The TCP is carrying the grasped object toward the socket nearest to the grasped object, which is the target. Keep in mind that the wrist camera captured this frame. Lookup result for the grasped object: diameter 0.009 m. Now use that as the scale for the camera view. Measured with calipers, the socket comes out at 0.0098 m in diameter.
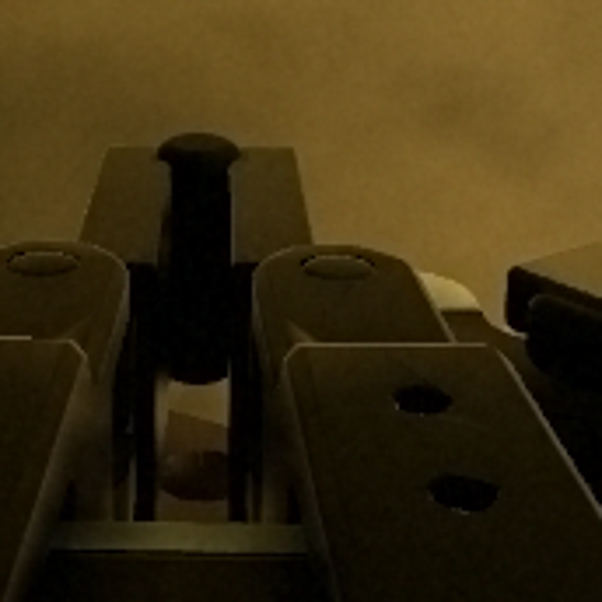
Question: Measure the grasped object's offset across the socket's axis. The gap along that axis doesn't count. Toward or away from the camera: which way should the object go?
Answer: Toward the camera
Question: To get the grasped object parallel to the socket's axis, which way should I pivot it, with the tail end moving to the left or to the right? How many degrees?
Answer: left, 0.4°
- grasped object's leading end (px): (196, 370)
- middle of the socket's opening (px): (202, 475)
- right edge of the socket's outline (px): (251, 475)
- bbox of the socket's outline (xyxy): [154, 449, 250, 501]
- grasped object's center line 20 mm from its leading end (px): (198, 186)
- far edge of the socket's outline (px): (202, 449)
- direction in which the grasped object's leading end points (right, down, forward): [-0.01, 0.97, 0.25]
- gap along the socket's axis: 10 mm
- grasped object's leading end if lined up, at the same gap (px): (202, 386)
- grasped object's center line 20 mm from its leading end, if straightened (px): (197, 185)
